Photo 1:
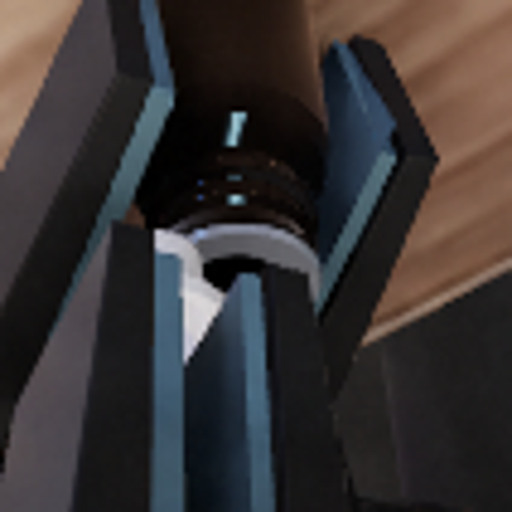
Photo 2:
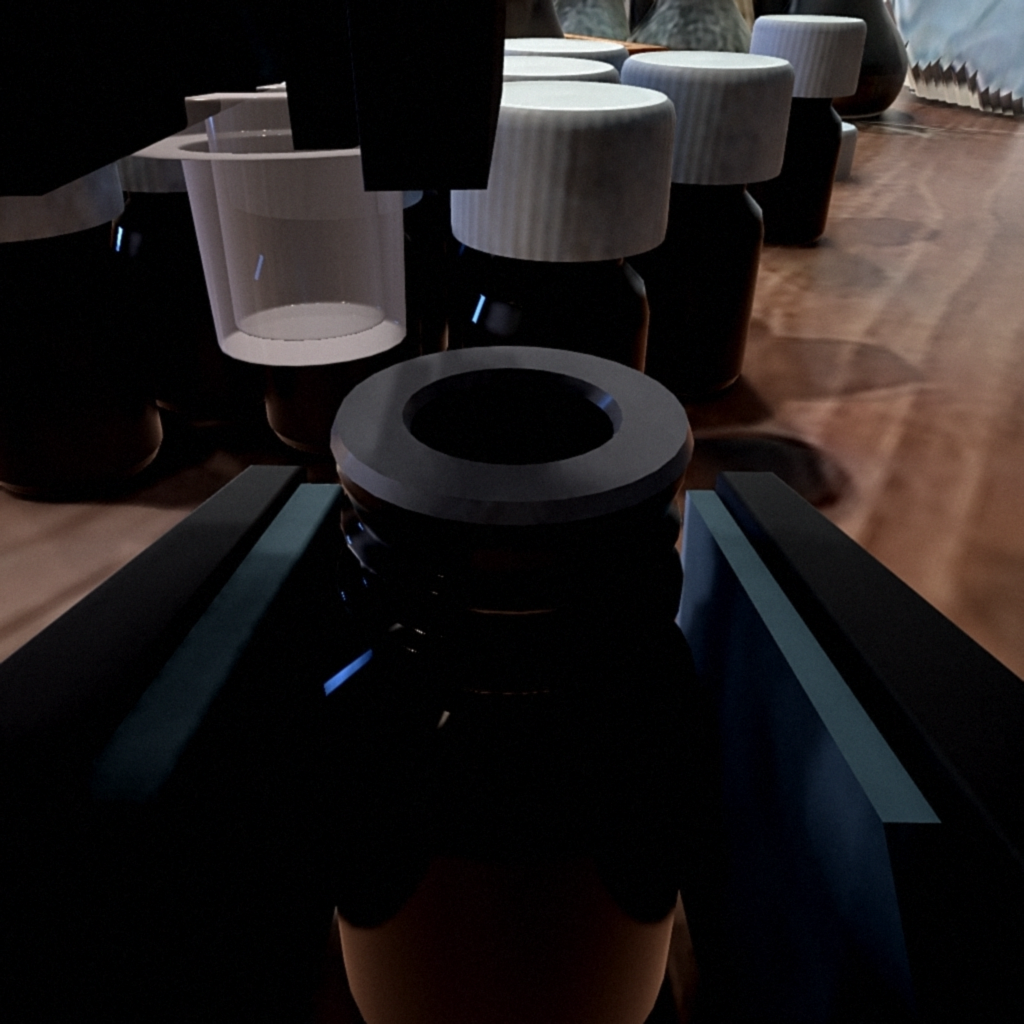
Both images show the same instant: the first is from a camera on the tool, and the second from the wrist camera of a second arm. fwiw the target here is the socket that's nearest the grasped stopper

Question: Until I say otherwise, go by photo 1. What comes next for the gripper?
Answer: Tilt the grasped stopper's tail end 5° further from the camera, pivoting on its leading end. Shift the grasped stopper 8.6 mm to the right and 7.5 mm further from the camera. Then slide it straight in.
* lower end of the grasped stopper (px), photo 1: [153, 265]
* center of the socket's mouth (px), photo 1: [235, 290]
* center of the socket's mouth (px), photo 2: [512, 412]
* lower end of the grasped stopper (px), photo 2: [314, 338]
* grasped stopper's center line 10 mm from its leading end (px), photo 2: [292, 142]
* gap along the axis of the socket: 2.6 mm
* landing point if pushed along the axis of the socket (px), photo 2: [319, 382]
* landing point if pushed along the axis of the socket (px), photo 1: [153, 247]
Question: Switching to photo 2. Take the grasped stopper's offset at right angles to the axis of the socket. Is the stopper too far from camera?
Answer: Yes
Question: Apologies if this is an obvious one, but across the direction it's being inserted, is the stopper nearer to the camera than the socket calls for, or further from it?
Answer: further
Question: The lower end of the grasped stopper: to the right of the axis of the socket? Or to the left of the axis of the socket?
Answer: left
